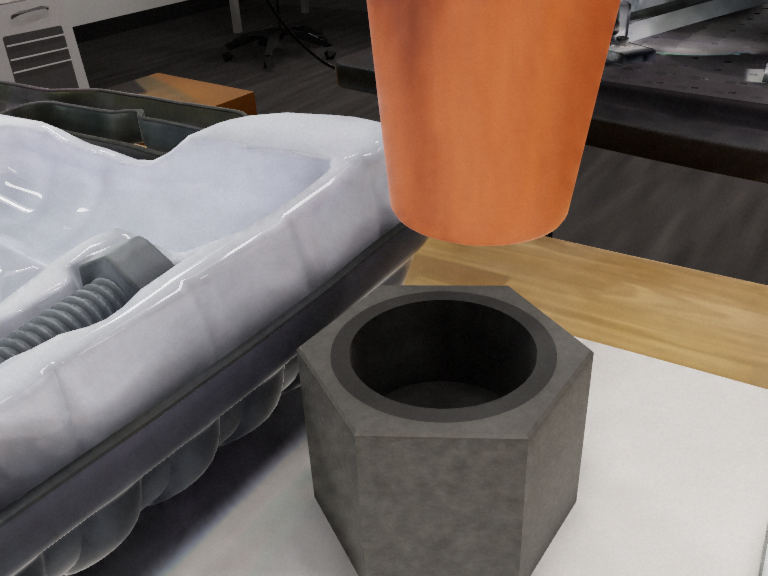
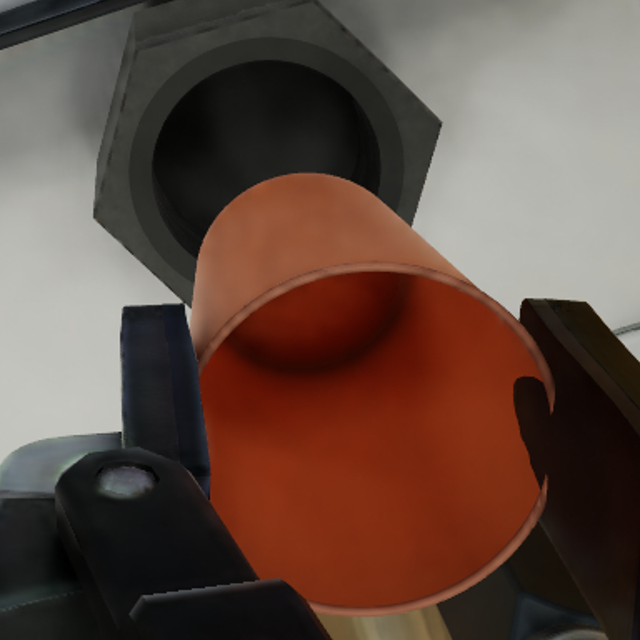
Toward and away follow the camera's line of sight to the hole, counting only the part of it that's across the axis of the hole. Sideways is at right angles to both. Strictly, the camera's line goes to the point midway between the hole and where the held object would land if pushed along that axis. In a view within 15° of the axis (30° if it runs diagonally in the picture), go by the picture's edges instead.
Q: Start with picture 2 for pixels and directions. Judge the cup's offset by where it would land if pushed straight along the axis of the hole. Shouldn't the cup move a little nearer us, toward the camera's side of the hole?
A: Yes
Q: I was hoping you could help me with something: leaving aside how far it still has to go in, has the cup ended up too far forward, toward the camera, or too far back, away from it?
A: back
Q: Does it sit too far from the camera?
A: Yes.
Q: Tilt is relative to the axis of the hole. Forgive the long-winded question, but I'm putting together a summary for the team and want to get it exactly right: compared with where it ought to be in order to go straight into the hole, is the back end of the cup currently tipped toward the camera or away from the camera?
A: Away
